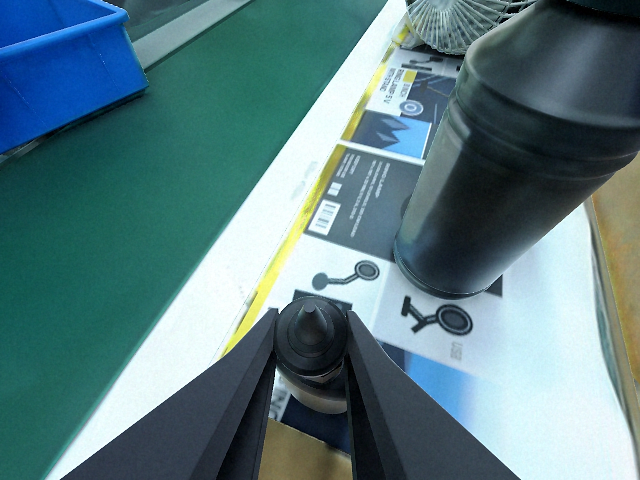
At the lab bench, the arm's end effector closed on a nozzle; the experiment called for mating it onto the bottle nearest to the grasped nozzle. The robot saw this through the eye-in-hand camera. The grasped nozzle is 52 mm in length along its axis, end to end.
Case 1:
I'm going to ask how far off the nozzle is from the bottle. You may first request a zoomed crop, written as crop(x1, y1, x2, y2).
crop(210, 240, 390, 420)
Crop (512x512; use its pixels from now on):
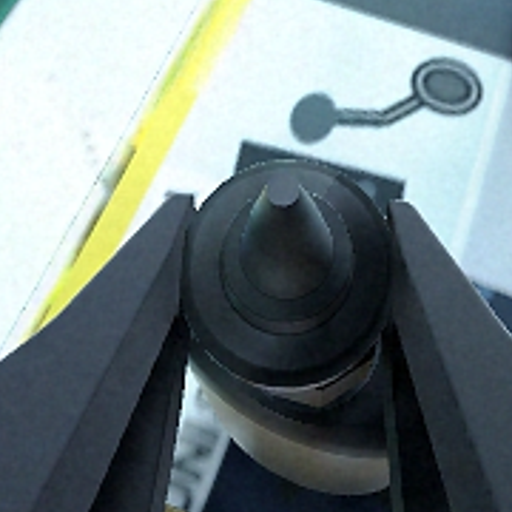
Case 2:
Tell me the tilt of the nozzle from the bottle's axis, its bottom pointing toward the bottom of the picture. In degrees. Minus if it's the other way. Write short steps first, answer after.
Bottom at (289, 283)
50 mm back along its center line: (283, 196)
If it were straight, that would be at (281, 113)
The difference has a component of 80.5 px toward the bottom of the picture
At about 11.42 px/mm, that's 80.5 / 11.42 = 7.0 mm
Its top leans asin(7.0 / 50) = 8° that way, so its bottom points toward the top of the picture
Answer: -8
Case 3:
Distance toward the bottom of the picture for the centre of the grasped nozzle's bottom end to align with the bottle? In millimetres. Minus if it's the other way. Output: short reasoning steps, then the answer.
Bottom at (289, 283), bottle at (310, 308)
Gap along the axis ≈ 5.0 mm
Pushed straight on, it lands at (289, 294)
Its miss has a component of 14.1 px toward the top of the picture
Scale that way ≈ 7.46 px/mm
Offset = 14.1 / 7.46 = 1.9 mm
Answer: 1.9
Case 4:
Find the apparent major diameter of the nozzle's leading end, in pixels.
204
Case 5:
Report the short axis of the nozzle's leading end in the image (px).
194
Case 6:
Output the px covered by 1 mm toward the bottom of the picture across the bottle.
7.5
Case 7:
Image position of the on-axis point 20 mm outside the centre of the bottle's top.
(312, 263)
